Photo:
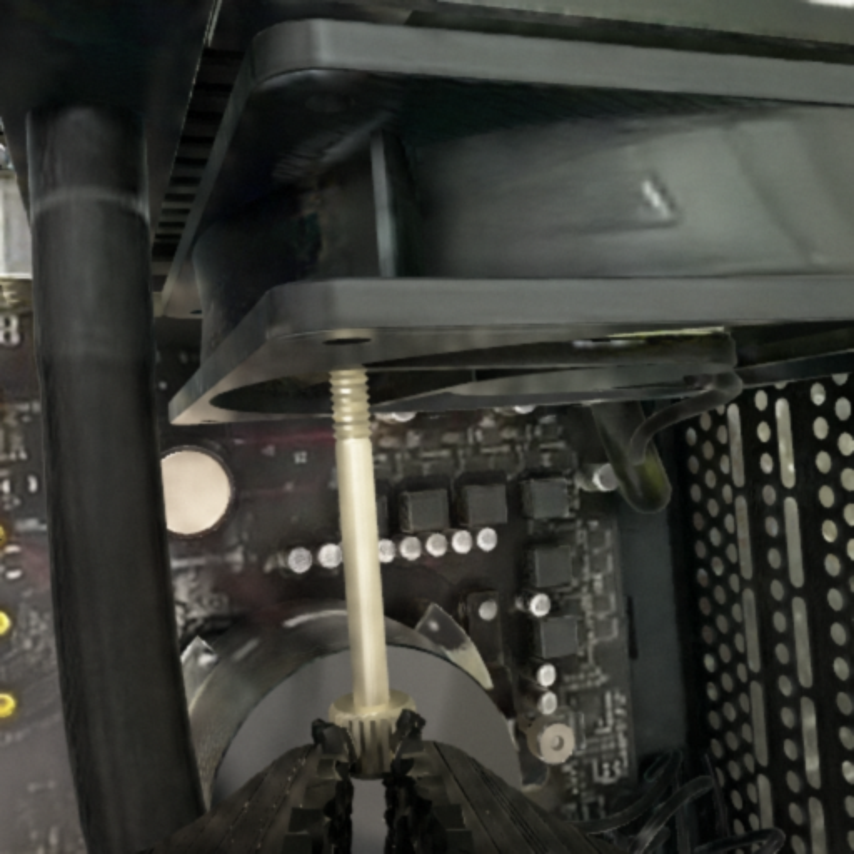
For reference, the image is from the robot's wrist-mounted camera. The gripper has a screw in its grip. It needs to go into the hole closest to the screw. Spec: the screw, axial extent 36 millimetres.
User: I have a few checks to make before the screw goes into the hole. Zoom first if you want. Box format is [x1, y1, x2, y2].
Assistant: [130, 230, 560, 660]
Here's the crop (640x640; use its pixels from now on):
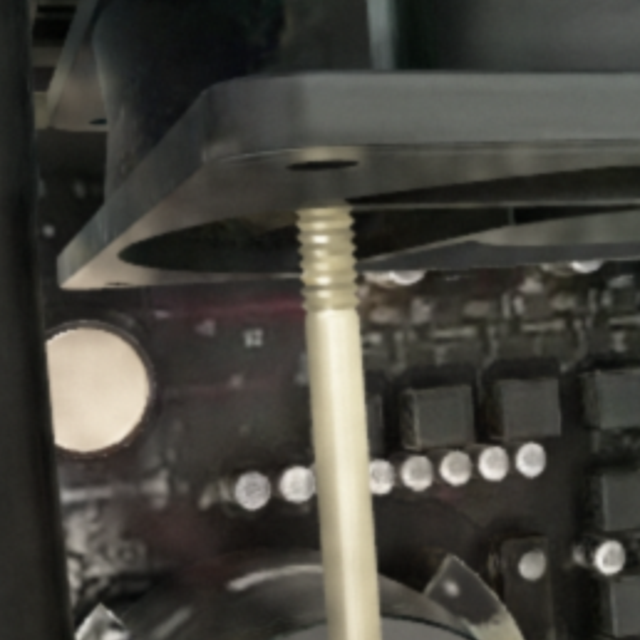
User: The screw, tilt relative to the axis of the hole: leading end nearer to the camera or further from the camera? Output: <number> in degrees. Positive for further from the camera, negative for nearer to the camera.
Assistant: -3
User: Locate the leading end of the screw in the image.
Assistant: [323, 200]
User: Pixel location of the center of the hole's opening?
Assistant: [321, 164]
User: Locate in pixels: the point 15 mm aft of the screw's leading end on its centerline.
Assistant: [341, 451]
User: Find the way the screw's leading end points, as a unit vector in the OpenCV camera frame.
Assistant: [-0.07, -1.00, -0.04]
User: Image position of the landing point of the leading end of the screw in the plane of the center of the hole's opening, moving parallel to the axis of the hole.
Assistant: [321, 168]
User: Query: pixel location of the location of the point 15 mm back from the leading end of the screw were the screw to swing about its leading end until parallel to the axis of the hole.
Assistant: [342, 453]
